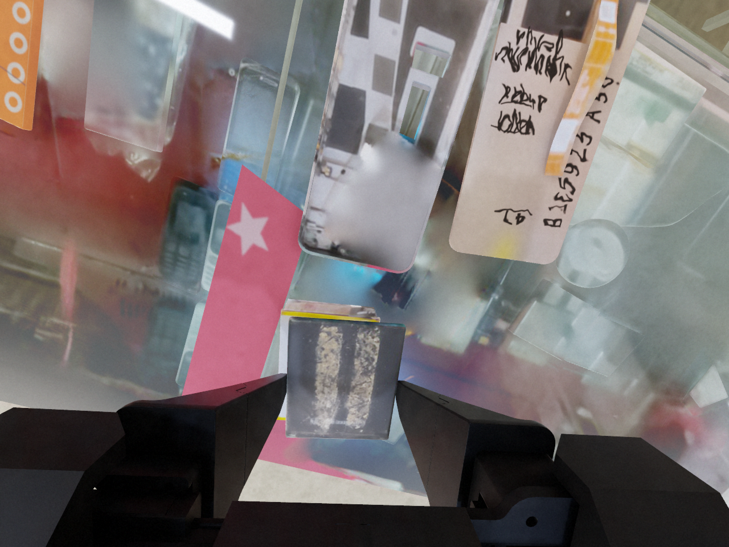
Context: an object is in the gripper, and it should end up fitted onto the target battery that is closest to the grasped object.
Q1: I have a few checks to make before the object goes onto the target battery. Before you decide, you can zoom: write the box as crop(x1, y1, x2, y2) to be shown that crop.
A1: crop(200, 180, 500, 480)
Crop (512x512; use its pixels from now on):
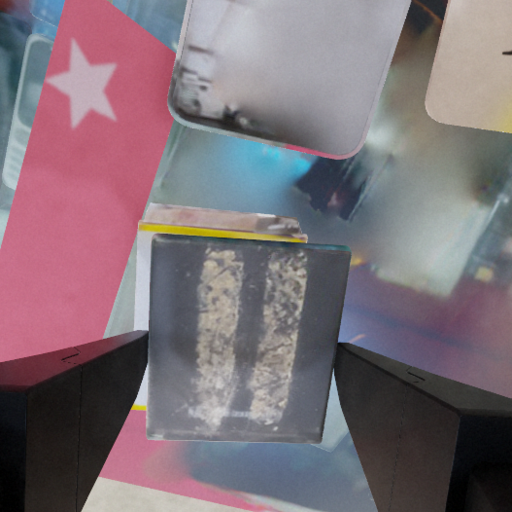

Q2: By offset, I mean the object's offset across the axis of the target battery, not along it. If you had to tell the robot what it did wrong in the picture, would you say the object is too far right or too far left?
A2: I'd say it's too far right.

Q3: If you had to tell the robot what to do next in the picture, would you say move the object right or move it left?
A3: I'd say move it left.

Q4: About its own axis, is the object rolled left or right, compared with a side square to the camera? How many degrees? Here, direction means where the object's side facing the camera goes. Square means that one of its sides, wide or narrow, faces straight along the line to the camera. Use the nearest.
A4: right, 4 degrees

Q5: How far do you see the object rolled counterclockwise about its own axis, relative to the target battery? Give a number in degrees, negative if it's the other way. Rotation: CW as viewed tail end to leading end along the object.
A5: 1

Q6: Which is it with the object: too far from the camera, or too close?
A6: Too close to the camera, 12.9 mm.

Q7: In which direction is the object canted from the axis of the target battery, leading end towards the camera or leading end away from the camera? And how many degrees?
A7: away, 1 degree

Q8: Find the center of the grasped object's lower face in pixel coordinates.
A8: (243, 342)

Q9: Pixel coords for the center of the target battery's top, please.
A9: (214, 328)

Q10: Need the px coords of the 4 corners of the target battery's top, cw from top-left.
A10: (135, 222), (309, 237), (280, 418), (128, 411)

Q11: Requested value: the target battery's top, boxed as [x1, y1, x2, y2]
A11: [128, 222, 309, 418]

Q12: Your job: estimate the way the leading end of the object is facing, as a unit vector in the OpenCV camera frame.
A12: [-0.07, -0.29, 0.95]

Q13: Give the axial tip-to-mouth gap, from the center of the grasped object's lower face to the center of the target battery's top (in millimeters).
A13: 22.8 mm

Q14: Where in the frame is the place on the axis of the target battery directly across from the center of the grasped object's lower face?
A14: (209, 373)

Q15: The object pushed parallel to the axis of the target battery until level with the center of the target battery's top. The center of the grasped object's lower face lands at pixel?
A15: (244, 300)
